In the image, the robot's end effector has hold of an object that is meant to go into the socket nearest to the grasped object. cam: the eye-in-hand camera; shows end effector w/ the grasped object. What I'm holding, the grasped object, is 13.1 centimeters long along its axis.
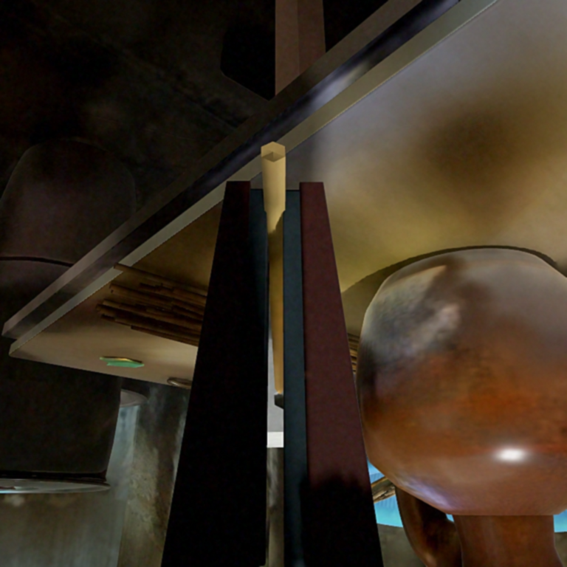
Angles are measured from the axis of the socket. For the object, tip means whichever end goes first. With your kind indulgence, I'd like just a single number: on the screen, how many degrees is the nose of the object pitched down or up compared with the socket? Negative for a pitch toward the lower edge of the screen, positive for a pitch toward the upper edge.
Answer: -4°

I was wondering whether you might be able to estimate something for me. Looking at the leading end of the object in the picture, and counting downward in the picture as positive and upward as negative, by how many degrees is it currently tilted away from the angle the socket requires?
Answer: +4°

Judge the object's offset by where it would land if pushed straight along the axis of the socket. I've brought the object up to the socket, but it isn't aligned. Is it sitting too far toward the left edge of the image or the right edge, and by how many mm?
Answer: The left edge, 2 mm

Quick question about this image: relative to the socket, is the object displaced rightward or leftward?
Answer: It's displaced leftward.

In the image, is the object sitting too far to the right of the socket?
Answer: No
